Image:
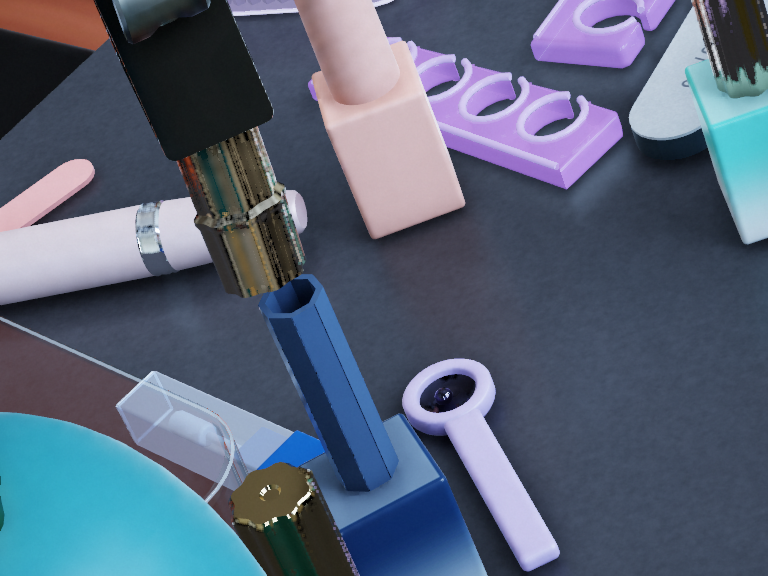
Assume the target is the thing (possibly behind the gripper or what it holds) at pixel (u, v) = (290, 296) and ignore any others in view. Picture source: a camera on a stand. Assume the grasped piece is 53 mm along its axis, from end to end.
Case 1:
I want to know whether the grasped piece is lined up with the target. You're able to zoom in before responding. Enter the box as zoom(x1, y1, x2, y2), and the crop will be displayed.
zoom(80, 80, 430, 430)
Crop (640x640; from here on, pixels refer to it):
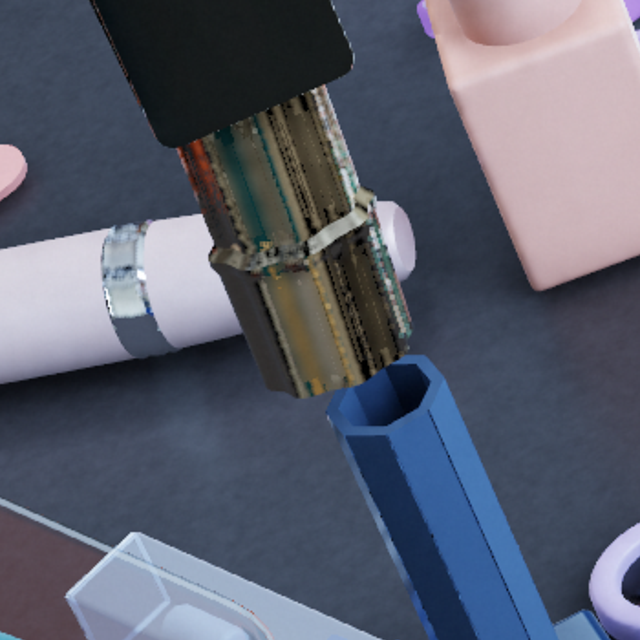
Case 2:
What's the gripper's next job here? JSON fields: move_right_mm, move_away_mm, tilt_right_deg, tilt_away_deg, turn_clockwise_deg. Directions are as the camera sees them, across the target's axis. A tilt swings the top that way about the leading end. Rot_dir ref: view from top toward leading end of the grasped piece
{"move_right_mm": 2.7, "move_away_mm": 3.5, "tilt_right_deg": -4, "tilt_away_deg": -12, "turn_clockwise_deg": 0}
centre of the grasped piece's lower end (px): (339, 356)
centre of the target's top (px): (384, 395)
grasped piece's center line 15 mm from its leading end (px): (294, 233)
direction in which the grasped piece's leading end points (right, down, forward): [0.30, 0.85, 0.42]
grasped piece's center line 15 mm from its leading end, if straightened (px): (291, 250)
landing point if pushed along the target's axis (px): (370, 423)
